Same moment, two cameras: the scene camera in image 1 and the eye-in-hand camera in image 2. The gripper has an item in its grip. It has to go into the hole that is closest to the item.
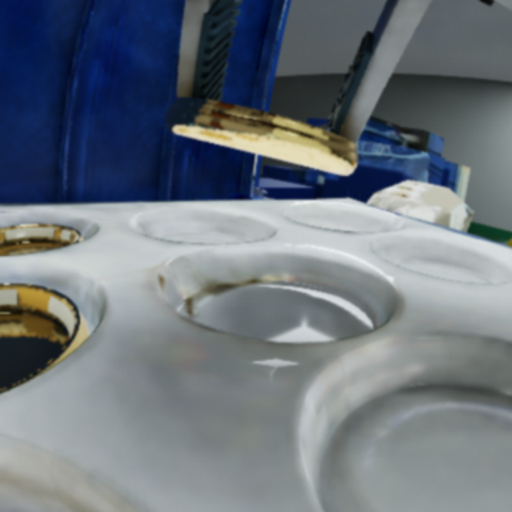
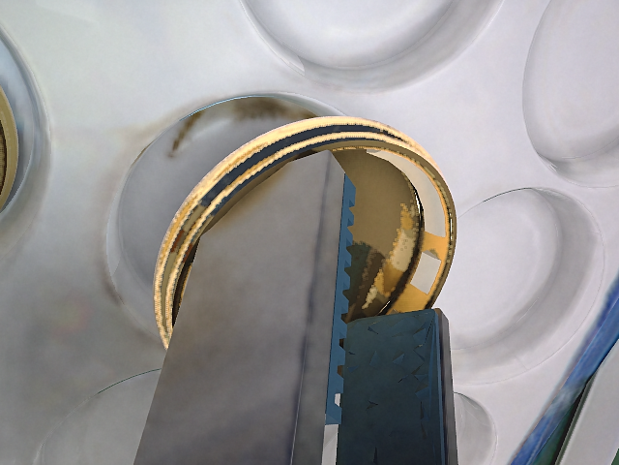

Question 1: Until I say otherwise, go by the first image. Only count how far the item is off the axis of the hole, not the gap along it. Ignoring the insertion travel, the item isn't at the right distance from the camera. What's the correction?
Bring it closer to the camera.
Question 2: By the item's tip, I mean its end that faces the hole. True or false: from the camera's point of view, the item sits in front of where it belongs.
False
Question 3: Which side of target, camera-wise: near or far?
Far.
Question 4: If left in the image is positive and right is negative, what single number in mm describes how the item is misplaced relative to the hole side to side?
+12.3 mm
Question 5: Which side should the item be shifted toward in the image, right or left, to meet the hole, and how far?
Right, 12.3 mm
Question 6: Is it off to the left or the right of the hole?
left
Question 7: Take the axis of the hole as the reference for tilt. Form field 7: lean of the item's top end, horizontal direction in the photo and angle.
Right, 8°
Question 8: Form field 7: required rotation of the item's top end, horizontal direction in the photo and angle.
Left, 8°
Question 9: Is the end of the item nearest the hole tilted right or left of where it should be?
left
